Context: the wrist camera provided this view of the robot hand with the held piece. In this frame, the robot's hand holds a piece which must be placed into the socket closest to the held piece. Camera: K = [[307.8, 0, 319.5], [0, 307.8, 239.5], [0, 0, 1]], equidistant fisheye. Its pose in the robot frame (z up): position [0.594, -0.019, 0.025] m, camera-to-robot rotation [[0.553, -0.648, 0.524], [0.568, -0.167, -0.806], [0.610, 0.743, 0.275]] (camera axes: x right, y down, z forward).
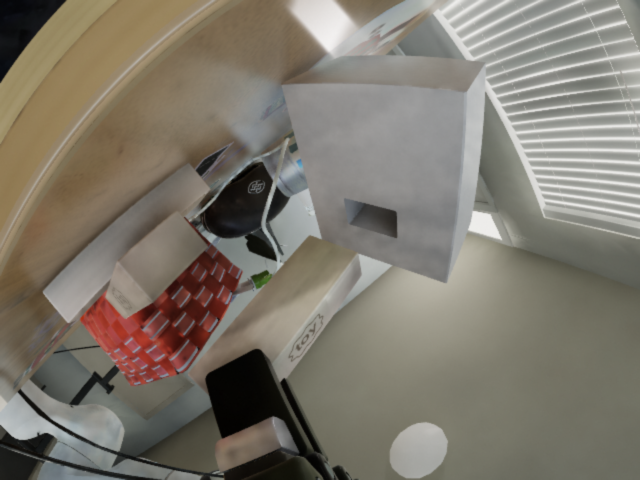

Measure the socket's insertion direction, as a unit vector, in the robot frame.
[1.00, 0.00, 0.00]
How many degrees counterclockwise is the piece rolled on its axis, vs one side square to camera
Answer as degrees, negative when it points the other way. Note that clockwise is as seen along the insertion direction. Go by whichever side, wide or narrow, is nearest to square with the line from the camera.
32.5
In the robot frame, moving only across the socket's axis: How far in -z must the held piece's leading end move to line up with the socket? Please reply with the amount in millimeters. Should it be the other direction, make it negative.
1.6
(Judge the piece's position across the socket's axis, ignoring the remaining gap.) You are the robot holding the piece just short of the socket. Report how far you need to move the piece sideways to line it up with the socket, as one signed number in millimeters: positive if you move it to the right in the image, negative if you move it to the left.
+2.4 mm
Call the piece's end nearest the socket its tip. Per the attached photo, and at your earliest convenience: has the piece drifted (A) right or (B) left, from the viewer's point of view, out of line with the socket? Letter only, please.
B
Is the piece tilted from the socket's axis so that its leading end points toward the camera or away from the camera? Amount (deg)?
toward, 1.8 deg
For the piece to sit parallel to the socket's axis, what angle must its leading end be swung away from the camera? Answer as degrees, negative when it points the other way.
1.8
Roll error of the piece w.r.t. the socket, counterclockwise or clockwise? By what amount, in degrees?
clockwise, 0.3 deg
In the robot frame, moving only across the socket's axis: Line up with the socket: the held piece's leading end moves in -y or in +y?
+y
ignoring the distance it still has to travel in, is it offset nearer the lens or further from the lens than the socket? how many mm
further from the lens, 9.0 mm
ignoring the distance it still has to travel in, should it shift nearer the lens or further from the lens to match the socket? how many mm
nearer the lens, 9.0 mm
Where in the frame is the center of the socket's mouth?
(370, 218)
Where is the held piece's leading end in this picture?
(335, 254)
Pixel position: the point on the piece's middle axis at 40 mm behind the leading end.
(277, 328)
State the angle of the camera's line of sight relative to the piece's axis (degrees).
60.5 deg
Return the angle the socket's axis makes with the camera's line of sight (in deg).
49.3 deg
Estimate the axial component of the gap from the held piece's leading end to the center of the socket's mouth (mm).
19.9 mm
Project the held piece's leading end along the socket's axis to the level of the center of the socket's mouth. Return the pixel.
(358, 225)
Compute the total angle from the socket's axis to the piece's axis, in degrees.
1.9 deg
